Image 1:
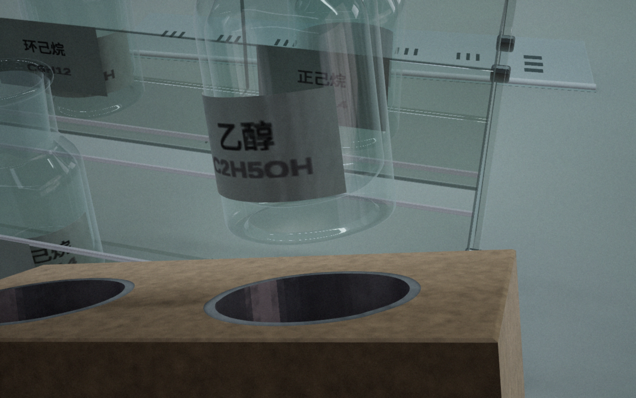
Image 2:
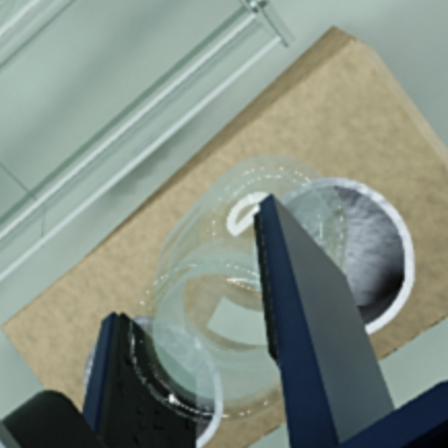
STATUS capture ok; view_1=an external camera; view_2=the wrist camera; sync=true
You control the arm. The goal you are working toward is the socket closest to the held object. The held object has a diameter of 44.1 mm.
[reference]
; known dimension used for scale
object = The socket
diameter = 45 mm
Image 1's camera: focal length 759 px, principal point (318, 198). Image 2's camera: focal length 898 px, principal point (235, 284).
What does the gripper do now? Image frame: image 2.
Swing the held object's back end 6° to the left and 7° toward the top of the picture, pivoting on its leading end. Shift the held object 14.6 mm to the right and 11.4 mm toward the bottom of the picture. Then push it straight in.
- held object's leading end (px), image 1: (312, 218)
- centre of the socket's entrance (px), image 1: (313, 294)
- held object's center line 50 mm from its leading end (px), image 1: (285, 17)
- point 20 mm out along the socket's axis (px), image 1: (305, 209)
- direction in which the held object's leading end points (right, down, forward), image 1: [0.12, 0.96, 0.26]
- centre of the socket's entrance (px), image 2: (331, 260)
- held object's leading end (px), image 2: (273, 228)
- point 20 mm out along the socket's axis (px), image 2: (319, 272)
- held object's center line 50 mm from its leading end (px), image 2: (245, 281)
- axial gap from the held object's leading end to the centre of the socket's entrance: 15.3 mm
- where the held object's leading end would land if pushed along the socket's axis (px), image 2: (285, 221)
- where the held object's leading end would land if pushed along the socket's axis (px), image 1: (317, 277)
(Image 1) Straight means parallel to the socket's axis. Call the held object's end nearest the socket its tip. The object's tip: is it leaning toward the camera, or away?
away
